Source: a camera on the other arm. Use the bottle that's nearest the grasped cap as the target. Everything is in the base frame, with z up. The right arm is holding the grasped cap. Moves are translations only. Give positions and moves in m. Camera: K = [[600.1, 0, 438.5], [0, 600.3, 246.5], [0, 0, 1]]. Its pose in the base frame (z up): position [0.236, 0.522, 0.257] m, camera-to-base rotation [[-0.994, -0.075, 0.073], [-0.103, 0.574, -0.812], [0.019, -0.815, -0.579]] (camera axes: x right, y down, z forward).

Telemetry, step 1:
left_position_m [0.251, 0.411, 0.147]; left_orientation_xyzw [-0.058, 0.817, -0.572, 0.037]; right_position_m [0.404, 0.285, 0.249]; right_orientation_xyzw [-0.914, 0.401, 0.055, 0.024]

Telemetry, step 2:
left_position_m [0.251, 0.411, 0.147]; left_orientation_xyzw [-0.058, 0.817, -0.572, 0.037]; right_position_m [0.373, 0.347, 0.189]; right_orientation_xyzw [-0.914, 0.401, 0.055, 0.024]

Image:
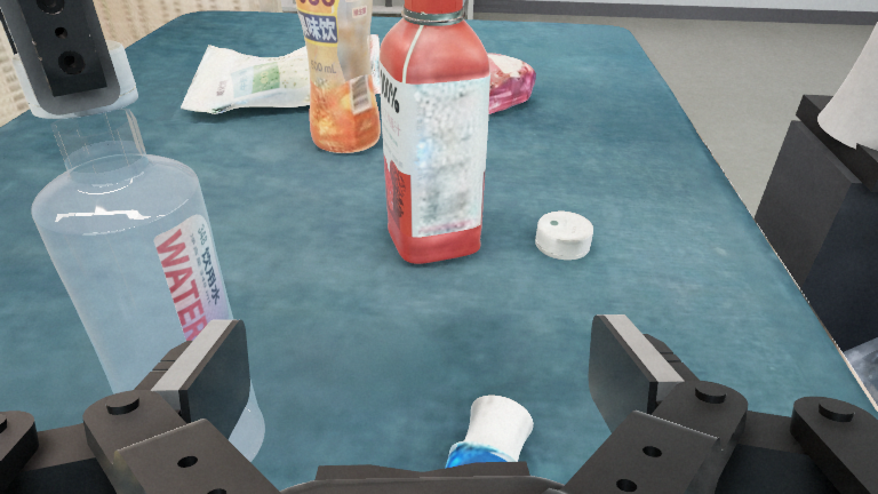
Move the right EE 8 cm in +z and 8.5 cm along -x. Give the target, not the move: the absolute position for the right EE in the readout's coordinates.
[0.288, 0.347, 0.269]
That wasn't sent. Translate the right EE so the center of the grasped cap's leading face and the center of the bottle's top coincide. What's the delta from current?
[0.000, 0.000, -0.006]
